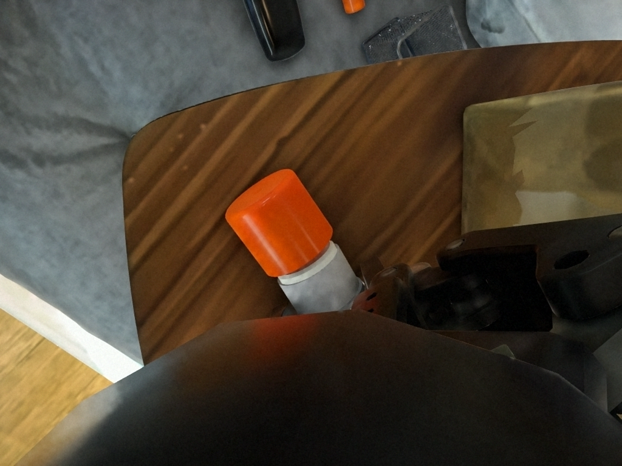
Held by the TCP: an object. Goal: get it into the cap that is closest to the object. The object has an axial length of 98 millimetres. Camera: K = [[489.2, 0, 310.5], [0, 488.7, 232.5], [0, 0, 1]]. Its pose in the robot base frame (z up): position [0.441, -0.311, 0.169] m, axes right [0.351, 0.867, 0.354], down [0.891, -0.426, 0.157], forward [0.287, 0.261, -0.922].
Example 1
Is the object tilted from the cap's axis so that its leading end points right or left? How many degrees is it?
4 degrees right
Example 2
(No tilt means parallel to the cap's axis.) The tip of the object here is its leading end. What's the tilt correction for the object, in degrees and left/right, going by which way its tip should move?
4° left
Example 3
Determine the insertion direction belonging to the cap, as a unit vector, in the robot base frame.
[-0.97, -0.23, 0.00]
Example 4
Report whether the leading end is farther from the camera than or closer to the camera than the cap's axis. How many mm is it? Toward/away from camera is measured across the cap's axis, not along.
0.1 mm closer
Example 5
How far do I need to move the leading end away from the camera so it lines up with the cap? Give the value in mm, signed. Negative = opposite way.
0.1
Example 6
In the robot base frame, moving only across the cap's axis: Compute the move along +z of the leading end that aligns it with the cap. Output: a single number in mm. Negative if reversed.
-0.1
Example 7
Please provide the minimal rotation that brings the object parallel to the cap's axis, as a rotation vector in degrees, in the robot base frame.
[0, 1, 4]
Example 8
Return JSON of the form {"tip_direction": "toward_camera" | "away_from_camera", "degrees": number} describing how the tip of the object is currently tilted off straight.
{"tip_direction": "away_from_camera", "degrees": 2}
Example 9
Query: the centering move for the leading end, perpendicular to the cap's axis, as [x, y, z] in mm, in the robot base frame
[0.0, 0.1, -0.1]
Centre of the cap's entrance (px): (299, 250)
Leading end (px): (303, 256)
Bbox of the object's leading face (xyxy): [275, 237, 332, 276]
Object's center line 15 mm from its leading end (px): (324, 290)
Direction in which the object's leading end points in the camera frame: [-0.49, -0.82, -0.30]
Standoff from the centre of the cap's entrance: 2.6 mm
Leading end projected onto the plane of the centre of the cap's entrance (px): (299, 250)
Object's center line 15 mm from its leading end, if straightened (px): (326, 288)
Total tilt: 4 degrees
